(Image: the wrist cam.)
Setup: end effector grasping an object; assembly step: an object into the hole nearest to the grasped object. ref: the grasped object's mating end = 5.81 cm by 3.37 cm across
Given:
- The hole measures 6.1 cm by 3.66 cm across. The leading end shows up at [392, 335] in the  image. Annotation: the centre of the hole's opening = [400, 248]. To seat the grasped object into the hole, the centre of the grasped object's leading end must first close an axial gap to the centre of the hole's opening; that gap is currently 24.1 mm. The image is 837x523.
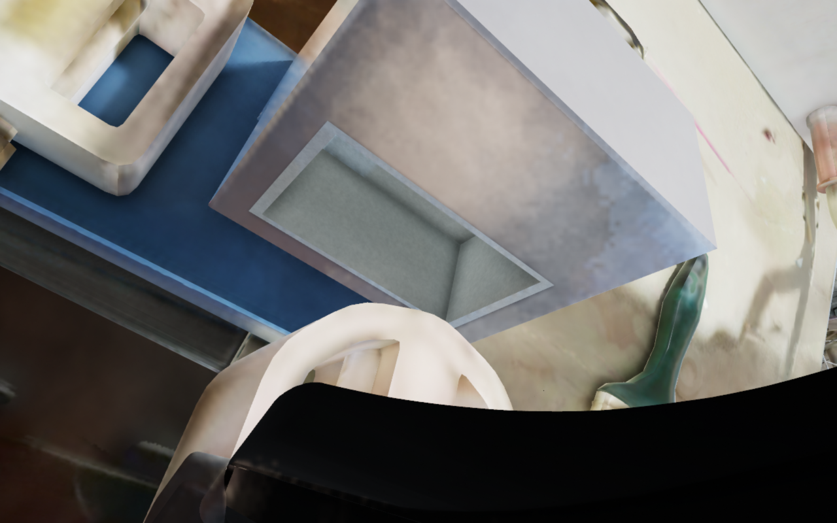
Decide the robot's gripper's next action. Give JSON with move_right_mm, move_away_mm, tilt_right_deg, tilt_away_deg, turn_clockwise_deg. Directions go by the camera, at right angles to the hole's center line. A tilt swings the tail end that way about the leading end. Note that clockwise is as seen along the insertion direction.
{"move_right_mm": -3.4, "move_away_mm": 0.2, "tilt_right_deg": 0, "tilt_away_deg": -5, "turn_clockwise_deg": 0}
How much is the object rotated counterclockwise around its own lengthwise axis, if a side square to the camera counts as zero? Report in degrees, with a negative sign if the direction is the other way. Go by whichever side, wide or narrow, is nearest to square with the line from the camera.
-29
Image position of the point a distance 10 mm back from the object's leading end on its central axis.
[380, 378]
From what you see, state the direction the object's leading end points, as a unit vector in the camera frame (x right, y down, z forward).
[0.22, -0.83, 0.52]
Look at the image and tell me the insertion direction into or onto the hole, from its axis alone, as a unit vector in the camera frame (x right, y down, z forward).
[0.20, -0.78, 0.59]
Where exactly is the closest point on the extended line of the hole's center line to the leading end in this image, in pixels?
[377, 332]
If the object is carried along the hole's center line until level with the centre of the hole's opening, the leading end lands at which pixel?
[414, 251]
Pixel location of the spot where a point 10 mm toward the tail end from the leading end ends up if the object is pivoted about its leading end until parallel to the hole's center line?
[381, 377]
